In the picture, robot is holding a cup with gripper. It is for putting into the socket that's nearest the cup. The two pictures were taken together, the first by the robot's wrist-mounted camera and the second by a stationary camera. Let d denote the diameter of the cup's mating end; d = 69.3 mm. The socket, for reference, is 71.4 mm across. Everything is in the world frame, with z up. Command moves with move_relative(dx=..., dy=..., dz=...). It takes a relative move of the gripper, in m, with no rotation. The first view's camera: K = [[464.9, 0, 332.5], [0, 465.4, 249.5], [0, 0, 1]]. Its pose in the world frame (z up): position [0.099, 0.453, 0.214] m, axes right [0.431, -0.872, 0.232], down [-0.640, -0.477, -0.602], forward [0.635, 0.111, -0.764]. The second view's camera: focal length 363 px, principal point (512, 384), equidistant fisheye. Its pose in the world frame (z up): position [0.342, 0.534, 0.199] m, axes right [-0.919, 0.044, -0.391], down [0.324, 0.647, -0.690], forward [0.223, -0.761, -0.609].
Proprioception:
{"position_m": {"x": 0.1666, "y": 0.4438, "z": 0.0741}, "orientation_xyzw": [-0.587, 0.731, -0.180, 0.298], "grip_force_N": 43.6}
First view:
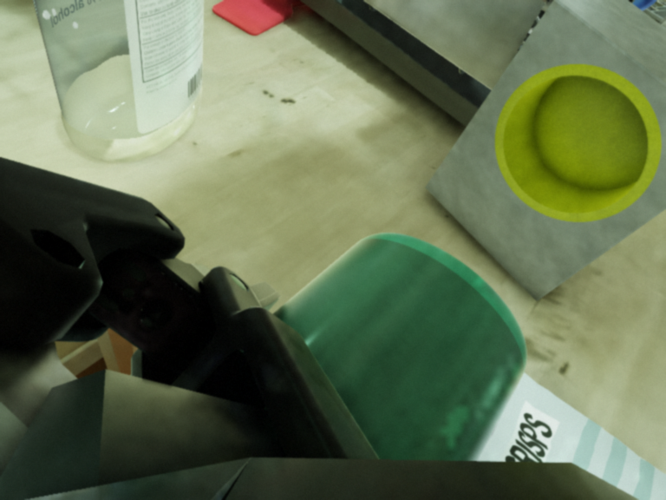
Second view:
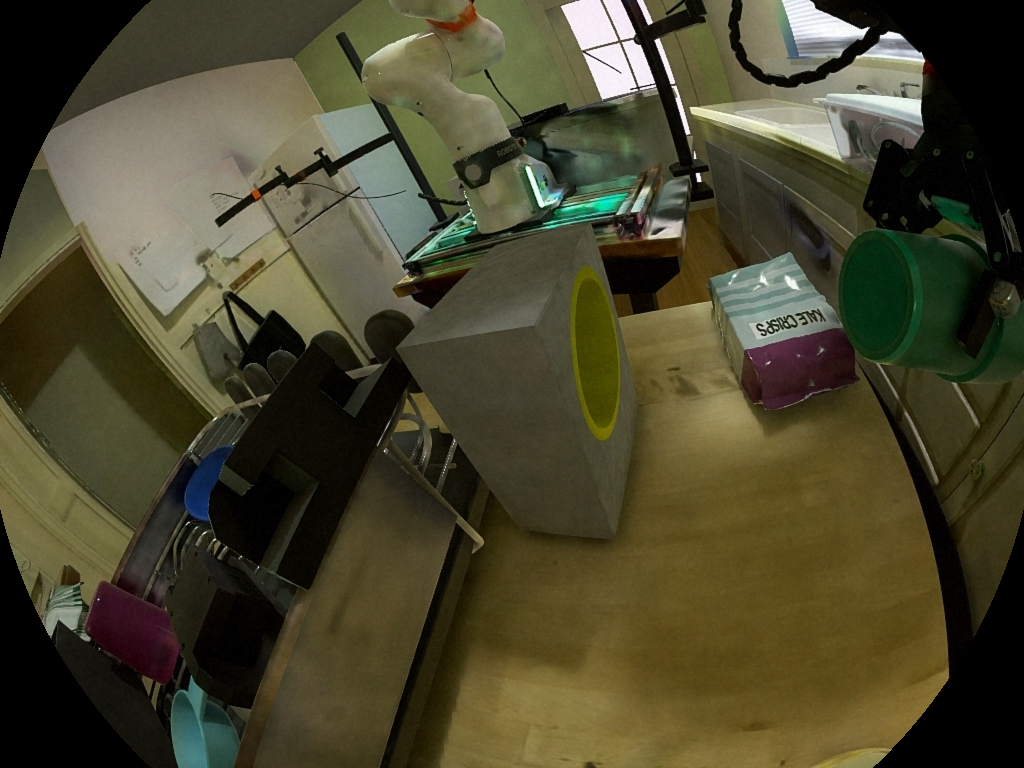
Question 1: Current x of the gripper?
0.1666 m
